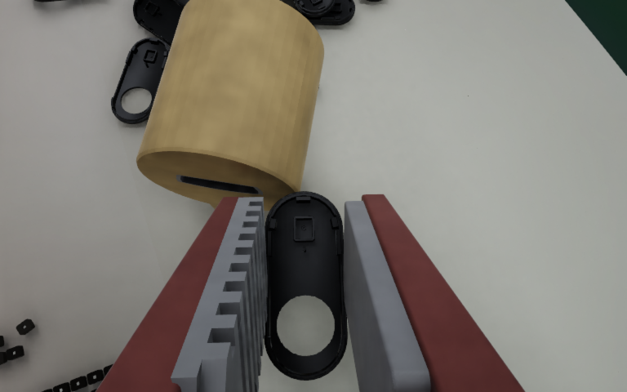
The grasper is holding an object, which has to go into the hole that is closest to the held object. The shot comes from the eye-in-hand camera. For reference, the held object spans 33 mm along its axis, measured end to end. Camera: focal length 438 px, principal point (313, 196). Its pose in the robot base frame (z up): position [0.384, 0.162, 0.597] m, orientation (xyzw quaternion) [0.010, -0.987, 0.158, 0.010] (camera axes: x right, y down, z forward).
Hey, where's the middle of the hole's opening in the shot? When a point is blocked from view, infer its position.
(219, 185)
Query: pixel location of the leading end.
(303, 191)
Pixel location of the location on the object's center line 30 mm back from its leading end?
(306, 363)
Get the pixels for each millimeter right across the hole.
5.1
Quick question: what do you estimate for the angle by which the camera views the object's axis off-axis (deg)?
74°
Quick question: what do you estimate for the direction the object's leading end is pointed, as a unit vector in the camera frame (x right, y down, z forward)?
[-0.02, -0.97, 0.26]
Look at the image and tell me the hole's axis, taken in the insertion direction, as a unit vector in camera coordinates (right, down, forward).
[0.16, -0.94, 0.31]
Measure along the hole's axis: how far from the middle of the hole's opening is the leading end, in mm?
0.2 mm
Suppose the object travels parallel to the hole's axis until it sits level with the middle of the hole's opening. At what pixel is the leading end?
(303, 190)
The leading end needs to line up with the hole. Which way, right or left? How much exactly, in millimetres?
Left, 15.9 mm
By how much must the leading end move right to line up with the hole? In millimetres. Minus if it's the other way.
-15.9
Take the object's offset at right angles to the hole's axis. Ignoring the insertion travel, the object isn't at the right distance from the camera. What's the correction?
Move it farther from the camera.
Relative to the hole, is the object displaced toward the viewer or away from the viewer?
Toward the viewer
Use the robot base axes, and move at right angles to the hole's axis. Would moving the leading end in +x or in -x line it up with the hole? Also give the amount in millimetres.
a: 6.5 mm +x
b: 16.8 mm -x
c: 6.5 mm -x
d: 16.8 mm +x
d
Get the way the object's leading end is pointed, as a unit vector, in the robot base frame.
[0.04, -1.00, 0.06]
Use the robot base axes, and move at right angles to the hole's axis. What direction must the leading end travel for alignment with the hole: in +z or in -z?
-z
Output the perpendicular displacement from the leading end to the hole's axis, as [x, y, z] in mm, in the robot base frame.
[16.8, -2.4, -5.4]
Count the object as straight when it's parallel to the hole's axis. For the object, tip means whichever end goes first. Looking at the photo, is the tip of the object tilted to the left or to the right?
To the left.
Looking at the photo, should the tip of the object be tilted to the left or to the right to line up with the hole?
To the right.
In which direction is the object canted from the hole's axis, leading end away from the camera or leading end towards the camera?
Towards
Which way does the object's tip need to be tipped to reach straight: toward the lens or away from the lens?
Away from the lens, by 2°.
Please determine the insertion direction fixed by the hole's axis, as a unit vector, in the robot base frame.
[-0.14, -0.99, 0.00]
